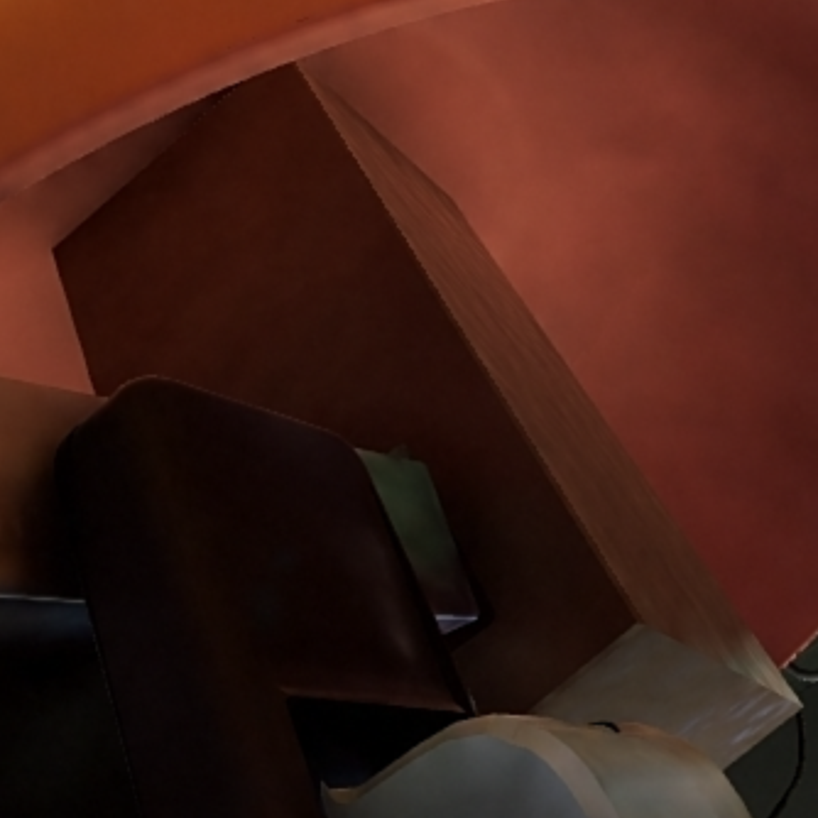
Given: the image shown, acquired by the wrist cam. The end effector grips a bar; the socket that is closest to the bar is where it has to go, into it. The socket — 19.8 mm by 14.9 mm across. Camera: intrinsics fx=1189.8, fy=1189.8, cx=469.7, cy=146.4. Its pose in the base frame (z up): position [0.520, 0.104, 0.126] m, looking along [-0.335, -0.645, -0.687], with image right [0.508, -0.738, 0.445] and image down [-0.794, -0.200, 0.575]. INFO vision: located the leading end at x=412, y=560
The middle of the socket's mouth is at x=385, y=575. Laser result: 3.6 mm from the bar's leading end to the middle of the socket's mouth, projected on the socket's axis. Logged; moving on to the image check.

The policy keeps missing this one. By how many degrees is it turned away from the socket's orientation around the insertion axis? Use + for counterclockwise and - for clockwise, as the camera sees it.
-12°

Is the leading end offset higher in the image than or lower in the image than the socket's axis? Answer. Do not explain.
higher

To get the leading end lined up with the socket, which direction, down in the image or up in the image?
down

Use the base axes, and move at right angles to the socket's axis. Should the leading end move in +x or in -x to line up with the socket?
-x

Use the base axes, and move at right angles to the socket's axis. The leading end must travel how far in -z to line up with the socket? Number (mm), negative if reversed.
+3

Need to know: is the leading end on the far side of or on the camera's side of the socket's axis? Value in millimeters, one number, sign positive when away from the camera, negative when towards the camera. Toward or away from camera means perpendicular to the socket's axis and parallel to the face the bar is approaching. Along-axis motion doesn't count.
-5

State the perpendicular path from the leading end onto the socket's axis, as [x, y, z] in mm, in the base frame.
[-3.9, 1.6, -2.7]

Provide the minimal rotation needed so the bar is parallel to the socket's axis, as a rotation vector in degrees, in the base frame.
[-7, 3, -6]

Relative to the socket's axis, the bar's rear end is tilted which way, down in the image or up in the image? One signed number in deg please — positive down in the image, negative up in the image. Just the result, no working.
+10

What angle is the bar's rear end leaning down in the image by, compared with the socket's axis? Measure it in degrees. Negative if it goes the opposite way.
+10

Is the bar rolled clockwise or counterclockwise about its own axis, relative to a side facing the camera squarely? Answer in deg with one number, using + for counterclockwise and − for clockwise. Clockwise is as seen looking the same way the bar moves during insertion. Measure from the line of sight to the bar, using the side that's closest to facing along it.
+30

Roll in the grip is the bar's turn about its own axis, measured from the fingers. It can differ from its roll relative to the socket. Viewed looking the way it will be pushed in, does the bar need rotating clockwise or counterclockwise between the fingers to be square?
counterclockwise

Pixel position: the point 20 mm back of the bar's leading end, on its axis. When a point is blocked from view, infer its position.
x=261, y=545

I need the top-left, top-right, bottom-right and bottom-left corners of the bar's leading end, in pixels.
x=346, y=508, x=427, y=459, x=483, y=616, x=395, y=665

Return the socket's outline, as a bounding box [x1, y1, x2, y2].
[286, 439, 497, 726]

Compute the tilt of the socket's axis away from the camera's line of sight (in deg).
36°

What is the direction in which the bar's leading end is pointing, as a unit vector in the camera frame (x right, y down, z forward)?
[0.50, 0.33, 0.80]

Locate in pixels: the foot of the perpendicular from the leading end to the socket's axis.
x=363, y=565

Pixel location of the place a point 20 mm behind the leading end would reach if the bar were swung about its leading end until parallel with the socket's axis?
x=269, y=495

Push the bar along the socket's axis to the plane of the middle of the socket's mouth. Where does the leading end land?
x=433, y=569

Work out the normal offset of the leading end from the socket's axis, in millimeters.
5 mm

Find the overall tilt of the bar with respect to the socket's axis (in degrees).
10°
